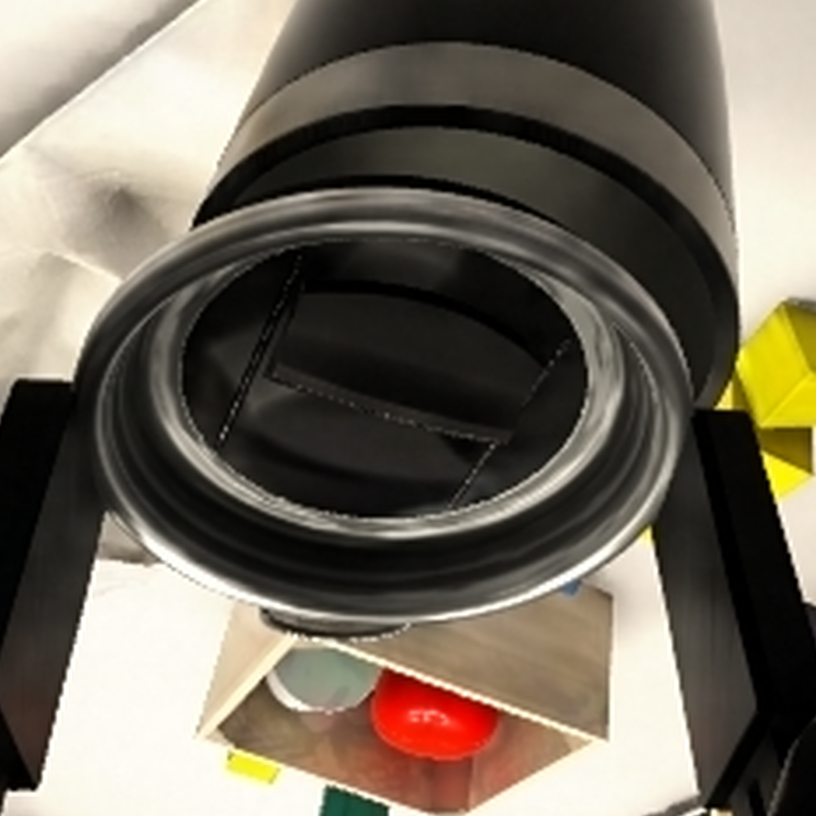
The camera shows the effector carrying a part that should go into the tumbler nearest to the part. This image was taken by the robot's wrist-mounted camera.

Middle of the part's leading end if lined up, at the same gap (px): (441, 395)
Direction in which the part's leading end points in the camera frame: [0.00, -0.71, 0.71]
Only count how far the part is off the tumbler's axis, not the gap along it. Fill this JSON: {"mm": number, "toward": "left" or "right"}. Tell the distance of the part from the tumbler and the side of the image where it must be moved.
{"mm": 7.0, "toward": "right"}
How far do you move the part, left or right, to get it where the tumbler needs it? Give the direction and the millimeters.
7.0 mm right
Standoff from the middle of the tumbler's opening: 9.3 mm
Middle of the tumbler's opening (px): (451, 340)
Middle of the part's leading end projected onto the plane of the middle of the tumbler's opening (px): (398, 331)
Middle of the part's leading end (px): (385, 386)
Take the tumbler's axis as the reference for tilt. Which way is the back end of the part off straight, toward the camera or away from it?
Toward the camera, by 5°.
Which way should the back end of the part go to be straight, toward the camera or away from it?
Away from the camera, by 5°.
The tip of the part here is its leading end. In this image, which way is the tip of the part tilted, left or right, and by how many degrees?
Left, 9 degrees
